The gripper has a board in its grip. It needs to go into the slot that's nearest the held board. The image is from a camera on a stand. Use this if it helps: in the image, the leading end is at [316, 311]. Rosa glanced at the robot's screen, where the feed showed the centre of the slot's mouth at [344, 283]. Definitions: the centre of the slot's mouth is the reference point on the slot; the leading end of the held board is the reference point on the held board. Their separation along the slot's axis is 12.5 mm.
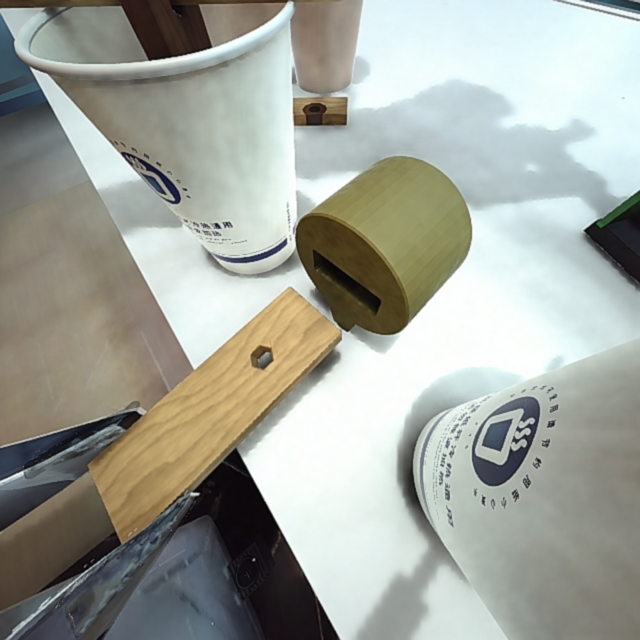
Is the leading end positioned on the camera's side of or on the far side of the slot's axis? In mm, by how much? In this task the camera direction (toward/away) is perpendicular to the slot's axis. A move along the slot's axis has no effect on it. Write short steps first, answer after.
Leading end at [316, 311], slot at [344, 283]
Gap along the axis ≈ 12.5 mm
Pushed straight in, it lands at [340, 289]
Its miss has a component of 7.6 px away from the camera
Scale that way ≈ 1.21 px/mm
Offset = 7.6 / 1.21 = 6.3 mm
=> far side, 6.3 mm

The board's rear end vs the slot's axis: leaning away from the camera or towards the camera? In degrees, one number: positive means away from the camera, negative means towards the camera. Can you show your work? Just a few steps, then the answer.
If it were straight, the board would be seen about 74° from end-on
It's seen about 77° from end-on
Its rear end leans 77 - 74 = 3° away from the camera, so its leading end points towards the camera
=> 3

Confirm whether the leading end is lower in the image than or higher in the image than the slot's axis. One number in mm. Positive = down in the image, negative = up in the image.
0.8

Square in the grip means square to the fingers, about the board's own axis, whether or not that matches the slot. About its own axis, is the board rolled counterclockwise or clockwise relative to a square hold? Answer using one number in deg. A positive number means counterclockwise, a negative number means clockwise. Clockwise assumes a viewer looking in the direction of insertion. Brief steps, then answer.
Across its leading end, its midline runs from [292, 290] to [343, 335]
Square in the fingers, that would run from [291, 290] to [343, 336]
So it's rolled about 1° counterclockwise
=> 1

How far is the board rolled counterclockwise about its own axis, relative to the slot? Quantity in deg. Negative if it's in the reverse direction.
1
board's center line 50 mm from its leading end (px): [201, 419]
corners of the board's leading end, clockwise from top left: [289, 284], [343, 331], [343, 339], [294, 295]
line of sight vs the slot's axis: 64°
